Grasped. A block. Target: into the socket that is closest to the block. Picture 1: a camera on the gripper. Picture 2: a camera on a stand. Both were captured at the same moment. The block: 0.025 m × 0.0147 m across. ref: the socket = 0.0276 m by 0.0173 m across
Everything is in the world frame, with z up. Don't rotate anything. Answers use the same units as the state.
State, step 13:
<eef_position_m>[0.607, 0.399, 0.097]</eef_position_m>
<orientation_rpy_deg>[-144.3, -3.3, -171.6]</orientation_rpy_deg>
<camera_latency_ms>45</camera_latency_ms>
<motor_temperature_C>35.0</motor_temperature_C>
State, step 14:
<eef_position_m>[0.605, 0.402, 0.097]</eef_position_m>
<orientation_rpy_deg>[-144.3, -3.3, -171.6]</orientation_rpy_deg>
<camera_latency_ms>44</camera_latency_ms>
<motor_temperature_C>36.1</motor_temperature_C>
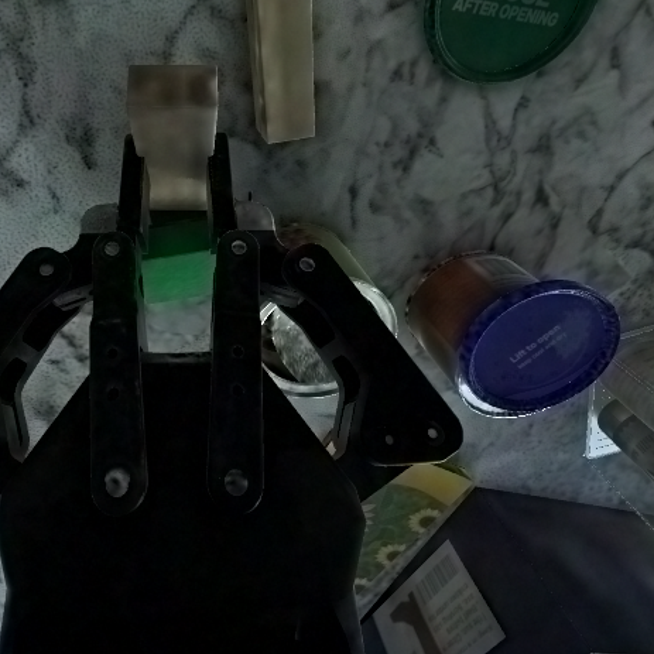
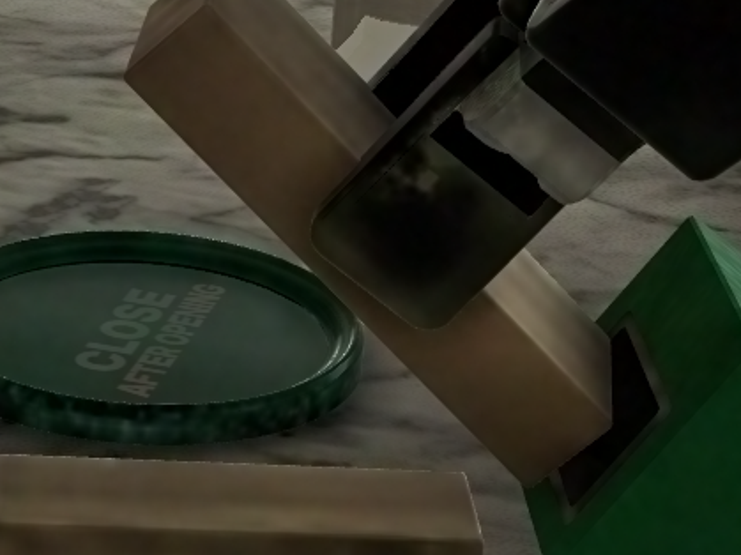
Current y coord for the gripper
0.402 m
